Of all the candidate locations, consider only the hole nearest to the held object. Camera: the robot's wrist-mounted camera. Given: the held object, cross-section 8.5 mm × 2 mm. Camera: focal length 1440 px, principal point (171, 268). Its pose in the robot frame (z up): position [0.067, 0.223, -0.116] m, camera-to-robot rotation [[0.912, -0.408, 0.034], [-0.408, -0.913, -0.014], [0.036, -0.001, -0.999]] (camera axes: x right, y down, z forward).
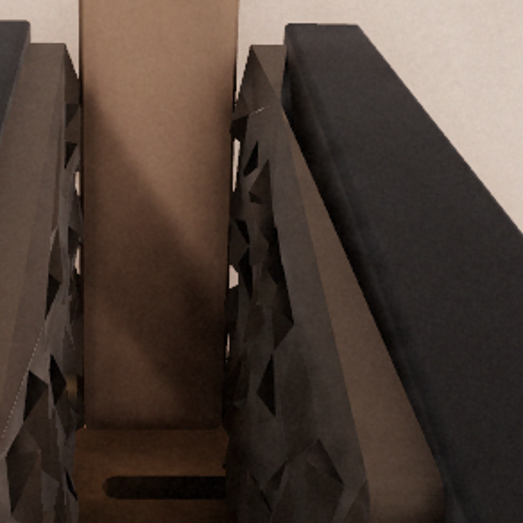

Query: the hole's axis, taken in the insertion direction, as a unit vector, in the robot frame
[-0.39, -0.85, -0.37]
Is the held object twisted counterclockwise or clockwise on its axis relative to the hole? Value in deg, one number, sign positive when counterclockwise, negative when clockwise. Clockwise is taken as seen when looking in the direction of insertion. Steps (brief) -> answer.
Across its leading end, its midline runs from (80, 428) to (223, 427)
Matched to the hole, that would run from (80, 427) to (224, 428)
So it's rolled about 1° counterclockwise
Answer: 1
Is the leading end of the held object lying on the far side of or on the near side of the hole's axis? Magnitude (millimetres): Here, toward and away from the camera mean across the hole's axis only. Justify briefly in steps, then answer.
Leading end at (152, 427), hole at (181, 487)
Gap along the axis ≈ 2.8 mm
Pushed straight in, it lands at (151, 469)
Its miss has a component of 17.4 px to the far side
Scale that way ≈ 8.51 px/mm
Offset = 17.4 / 8.51 = 2.0 mm
Answer: far side, 2.0 mm
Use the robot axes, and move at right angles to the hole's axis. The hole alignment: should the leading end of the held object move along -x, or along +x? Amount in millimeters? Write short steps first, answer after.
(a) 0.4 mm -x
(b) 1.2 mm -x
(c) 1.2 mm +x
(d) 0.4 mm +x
Move right ≈ 1.8 mm, along [0.90, -0.43, 0.04]
Move to the far side ≈ -2.0 mm, along [0.19, 0.32, -0.93]
x: 1.8 × 0.9 + -2.0 × 0.19 = 1.2 mm
Answer: c
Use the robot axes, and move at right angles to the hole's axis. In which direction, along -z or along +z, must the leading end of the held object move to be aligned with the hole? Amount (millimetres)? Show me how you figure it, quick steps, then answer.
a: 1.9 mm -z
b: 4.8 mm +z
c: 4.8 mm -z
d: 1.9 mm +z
Move right ≈ 1.8 mm, along [0.90, -0.43, 0.04]
Move to the far side ≈ -2.0 mm, along [0.19, 0.32, -0.93]
z: 1.8 × 0.04 + -2.0 × -0.93 = 1.9 mm
Answer: d
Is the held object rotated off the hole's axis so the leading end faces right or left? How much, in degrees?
0°
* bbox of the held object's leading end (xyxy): [79, 420, 223, 435]
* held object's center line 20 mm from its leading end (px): (157, 94)
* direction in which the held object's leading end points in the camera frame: [-0.02, 0.94, 0.35]
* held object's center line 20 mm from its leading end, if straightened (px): (158, 96)
